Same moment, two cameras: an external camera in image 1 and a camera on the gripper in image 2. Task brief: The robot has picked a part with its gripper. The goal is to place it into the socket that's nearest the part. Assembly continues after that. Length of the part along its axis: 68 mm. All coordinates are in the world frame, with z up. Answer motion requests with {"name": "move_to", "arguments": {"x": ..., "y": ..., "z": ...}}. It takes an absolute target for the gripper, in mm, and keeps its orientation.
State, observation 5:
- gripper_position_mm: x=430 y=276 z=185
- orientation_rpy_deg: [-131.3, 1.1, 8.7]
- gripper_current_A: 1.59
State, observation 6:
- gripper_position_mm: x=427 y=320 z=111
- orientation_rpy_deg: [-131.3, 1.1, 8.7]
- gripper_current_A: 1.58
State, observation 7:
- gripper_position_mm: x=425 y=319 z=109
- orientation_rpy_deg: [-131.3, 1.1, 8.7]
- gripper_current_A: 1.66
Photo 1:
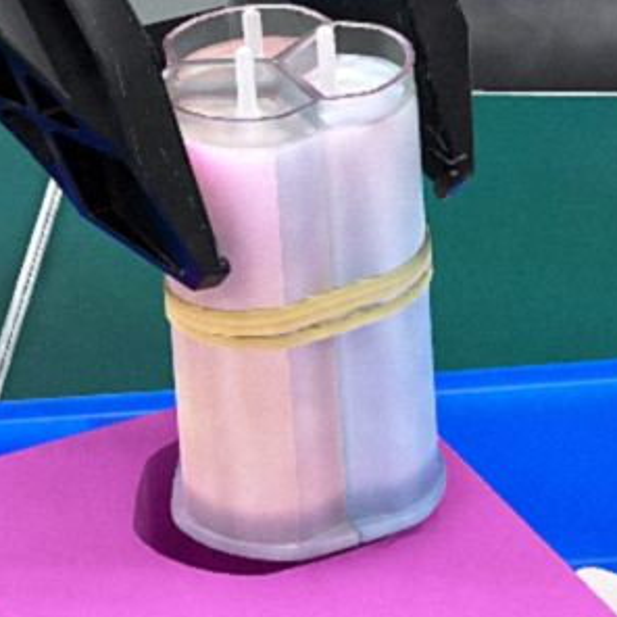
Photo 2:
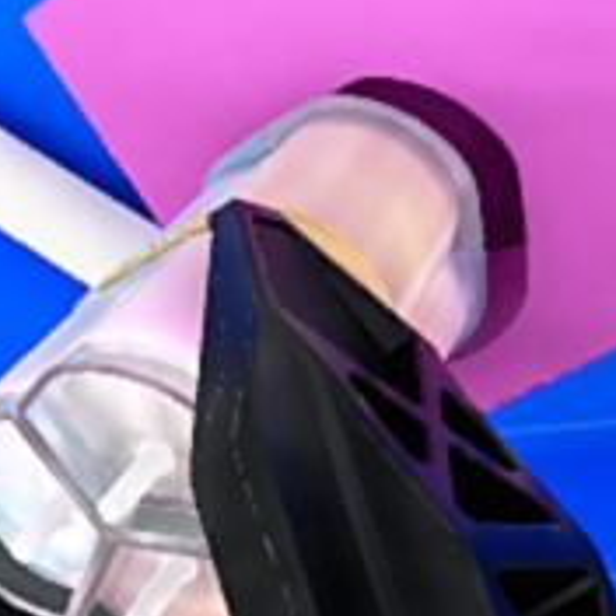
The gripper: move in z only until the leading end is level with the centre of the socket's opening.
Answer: {"name": "move_to", "arguments": {"x": 425, "y": 319, "z": 108}}
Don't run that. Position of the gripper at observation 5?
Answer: x=430 y=276 z=185
